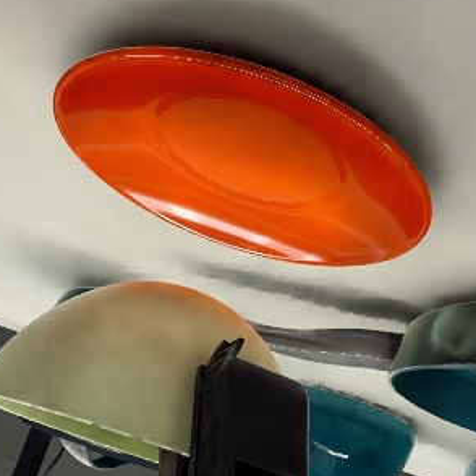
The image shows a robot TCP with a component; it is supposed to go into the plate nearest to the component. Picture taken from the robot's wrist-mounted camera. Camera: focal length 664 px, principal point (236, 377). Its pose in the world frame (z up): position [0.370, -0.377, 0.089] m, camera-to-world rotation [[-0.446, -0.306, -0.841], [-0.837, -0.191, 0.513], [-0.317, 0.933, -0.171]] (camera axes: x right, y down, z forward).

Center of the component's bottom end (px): (191, 298)
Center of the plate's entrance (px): (244, 184)
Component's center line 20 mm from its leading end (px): (166, 372)
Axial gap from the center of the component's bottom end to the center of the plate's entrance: 34 mm
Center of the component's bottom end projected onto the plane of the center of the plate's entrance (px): (234, 180)

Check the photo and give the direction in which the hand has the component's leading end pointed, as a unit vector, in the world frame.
[-0.01, 0.02, -1.00]

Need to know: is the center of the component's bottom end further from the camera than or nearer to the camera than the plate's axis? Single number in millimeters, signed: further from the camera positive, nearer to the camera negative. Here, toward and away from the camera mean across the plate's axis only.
0

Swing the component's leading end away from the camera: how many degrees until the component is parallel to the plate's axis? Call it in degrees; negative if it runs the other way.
-1

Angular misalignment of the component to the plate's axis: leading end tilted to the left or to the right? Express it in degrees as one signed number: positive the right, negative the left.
-1

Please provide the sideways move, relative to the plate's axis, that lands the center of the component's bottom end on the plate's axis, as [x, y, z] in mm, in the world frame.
[-1.8, -2.2, 0.0]

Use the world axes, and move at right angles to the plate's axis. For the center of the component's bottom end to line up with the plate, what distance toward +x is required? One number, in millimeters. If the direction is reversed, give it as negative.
-2
